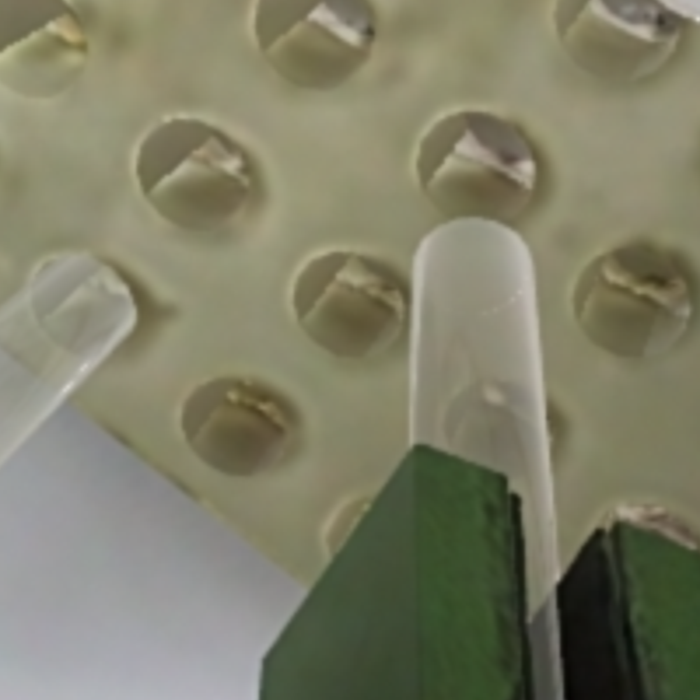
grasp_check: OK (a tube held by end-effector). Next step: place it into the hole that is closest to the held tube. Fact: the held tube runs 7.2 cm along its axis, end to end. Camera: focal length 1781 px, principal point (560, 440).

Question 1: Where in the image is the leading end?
(472, 267)
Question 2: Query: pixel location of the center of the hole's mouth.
(475, 169)
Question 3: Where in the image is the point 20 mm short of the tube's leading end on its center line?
(476, 390)
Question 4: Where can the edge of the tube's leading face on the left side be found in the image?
(412, 270)
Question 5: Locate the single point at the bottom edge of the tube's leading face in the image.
(473, 318)
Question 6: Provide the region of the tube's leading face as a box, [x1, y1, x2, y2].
[412, 215, 532, 317]
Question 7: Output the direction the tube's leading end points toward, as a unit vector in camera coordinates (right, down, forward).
[-0.06, -0.60, 0.80]
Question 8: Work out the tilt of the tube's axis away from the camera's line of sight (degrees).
32
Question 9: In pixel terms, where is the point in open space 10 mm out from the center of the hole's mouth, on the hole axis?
(452, 203)
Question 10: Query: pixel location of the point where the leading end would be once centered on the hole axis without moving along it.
(438, 224)
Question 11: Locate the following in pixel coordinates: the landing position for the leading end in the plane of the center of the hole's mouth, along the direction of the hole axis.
(506, 209)
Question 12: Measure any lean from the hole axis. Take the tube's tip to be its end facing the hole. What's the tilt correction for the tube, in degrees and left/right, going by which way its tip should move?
13° right
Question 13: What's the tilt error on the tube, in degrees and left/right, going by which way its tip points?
13° left
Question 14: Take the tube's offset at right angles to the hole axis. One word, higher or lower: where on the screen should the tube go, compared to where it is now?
higher
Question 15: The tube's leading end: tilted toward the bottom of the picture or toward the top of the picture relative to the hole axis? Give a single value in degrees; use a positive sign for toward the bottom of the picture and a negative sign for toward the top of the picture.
-10
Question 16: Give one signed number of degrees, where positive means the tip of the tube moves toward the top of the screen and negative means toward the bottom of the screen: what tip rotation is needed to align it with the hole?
-10
